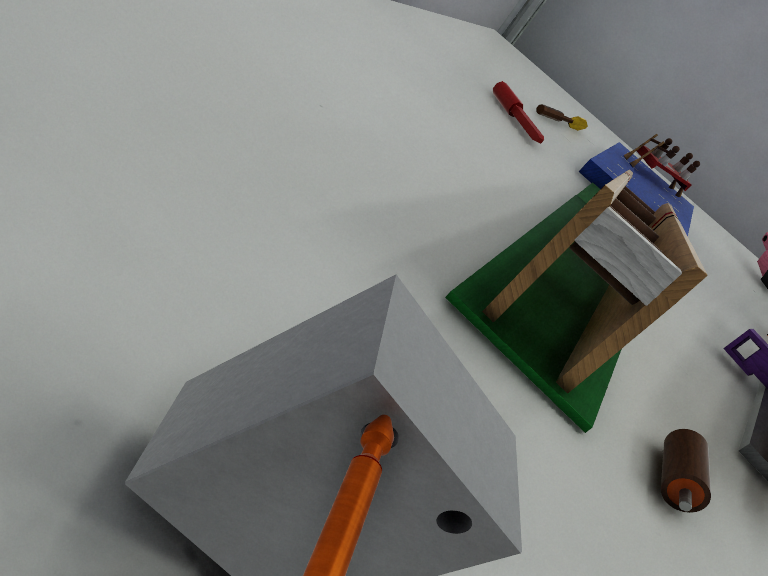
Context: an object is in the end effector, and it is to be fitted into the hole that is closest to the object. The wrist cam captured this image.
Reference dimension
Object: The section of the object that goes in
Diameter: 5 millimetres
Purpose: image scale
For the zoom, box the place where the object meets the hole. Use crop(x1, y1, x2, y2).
crop(160, 246, 490, 576)
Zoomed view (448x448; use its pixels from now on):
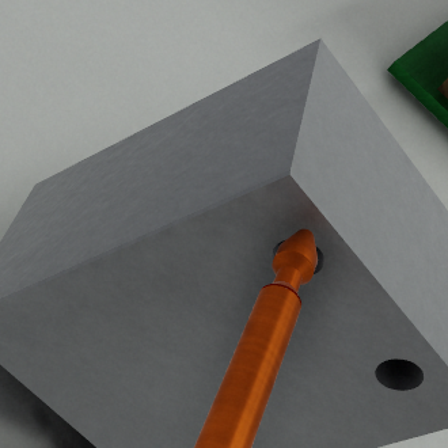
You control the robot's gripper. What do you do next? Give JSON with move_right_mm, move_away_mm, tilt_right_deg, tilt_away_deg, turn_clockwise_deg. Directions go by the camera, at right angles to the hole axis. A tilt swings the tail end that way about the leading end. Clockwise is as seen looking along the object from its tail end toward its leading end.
{"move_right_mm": -0.4, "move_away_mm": 6.1, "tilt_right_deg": 7, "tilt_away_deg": 3, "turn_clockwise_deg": 0}
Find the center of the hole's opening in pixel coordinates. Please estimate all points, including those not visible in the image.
(298, 258)
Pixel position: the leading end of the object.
(305, 234)
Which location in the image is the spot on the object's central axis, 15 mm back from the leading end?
(271, 323)
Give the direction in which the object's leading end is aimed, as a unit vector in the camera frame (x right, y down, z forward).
[0.25, -0.47, 0.85]
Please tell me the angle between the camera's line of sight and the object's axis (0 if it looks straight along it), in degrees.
42.8
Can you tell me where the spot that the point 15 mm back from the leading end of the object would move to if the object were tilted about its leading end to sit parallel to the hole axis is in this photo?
(287, 332)
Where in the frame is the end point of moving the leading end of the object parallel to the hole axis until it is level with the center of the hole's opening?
(307, 225)
